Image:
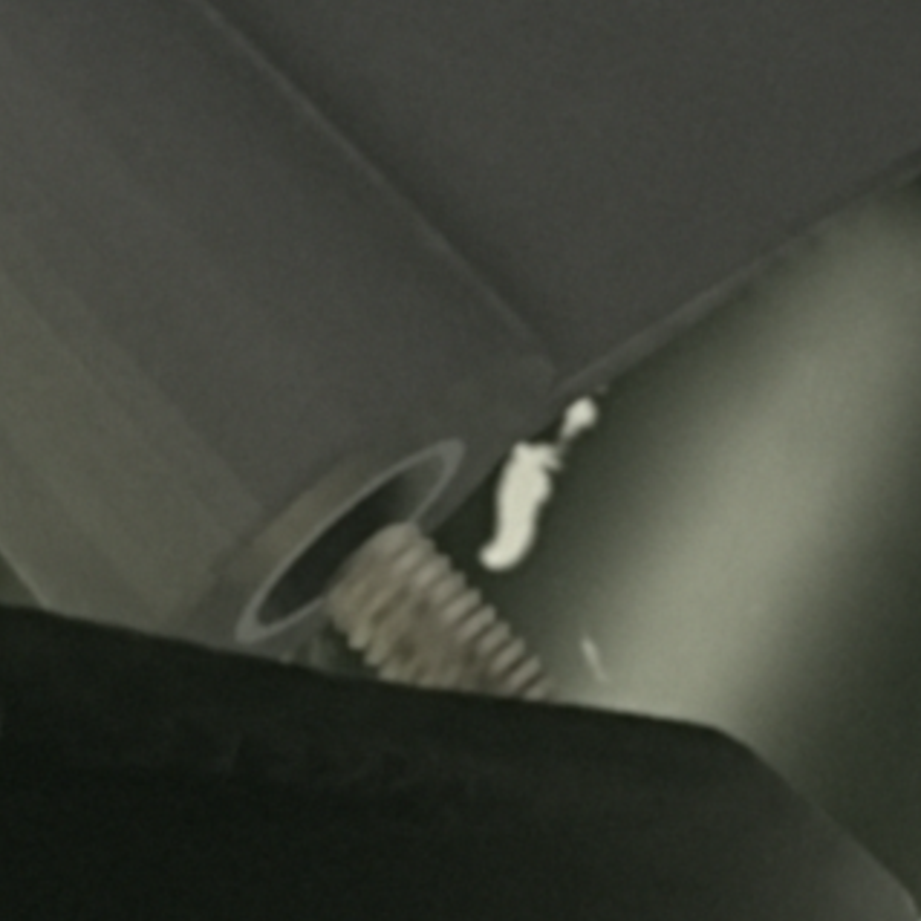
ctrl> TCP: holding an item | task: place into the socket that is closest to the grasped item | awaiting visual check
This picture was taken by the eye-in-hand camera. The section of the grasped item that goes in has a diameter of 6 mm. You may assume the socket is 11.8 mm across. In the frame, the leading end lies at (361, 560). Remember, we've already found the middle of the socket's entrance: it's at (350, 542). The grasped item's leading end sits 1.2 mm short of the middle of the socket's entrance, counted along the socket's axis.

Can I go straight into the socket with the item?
Yes. It's lined up and straight, so push it straight in.
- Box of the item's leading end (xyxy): [311, 515, 410, 604]
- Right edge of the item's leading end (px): (410, 515)
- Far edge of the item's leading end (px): (368, 568)
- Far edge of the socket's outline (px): (366, 561)
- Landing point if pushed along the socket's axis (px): (343, 540)
